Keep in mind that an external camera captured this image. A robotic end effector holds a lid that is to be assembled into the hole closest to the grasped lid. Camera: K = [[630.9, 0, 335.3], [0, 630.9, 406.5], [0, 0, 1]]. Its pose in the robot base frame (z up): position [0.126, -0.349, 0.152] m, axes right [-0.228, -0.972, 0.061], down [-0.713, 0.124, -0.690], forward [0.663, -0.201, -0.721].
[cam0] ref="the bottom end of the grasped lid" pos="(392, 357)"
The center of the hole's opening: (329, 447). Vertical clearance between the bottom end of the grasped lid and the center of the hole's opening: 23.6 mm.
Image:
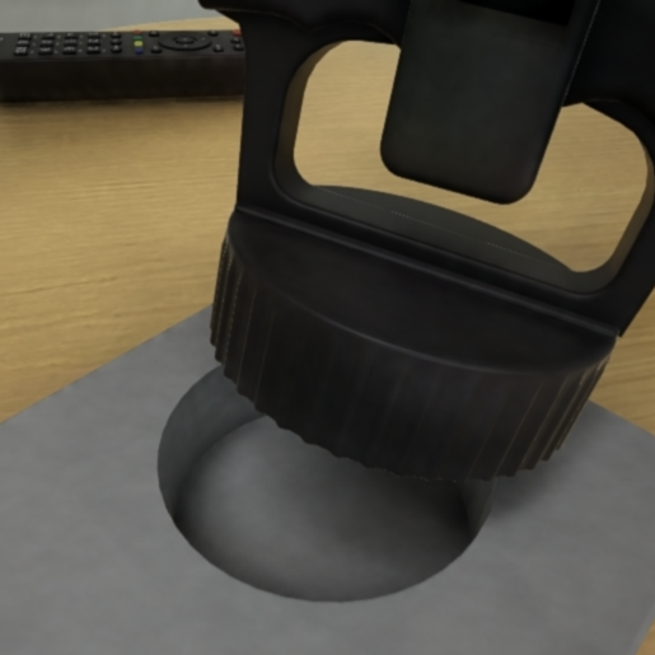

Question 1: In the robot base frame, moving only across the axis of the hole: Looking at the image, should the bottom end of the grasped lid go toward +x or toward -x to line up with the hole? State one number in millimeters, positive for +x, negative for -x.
-0.3

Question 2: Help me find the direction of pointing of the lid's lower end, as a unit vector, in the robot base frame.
[-0.13, 0.21, -0.97]

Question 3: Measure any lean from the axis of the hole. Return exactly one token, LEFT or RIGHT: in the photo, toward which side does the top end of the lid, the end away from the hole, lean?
RIGHT

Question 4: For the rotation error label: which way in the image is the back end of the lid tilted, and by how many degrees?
Right, 9°

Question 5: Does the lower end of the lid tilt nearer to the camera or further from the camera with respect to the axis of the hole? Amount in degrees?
nearer, 11°

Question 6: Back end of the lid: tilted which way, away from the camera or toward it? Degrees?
Away from the camera, 11°

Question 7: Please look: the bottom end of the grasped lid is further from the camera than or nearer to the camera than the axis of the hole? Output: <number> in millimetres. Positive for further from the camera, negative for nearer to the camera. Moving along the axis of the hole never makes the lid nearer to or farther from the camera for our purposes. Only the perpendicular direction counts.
4.1

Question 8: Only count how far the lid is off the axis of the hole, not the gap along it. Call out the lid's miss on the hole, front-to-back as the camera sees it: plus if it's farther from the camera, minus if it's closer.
+4.1 mm

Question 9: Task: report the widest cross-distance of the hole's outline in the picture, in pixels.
340 px

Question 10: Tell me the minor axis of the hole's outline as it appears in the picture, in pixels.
261 px

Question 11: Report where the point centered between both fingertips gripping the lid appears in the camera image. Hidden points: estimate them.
(460, 168)

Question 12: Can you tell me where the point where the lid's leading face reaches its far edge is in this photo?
(392, 283)

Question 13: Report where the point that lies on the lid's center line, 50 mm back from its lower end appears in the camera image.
(489, 71)

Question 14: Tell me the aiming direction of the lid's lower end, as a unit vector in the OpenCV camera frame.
[-0.23, 0.79, 0.57]

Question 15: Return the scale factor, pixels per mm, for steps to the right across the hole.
4.7

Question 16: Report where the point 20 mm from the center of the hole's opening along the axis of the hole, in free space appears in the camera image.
(335, 379)
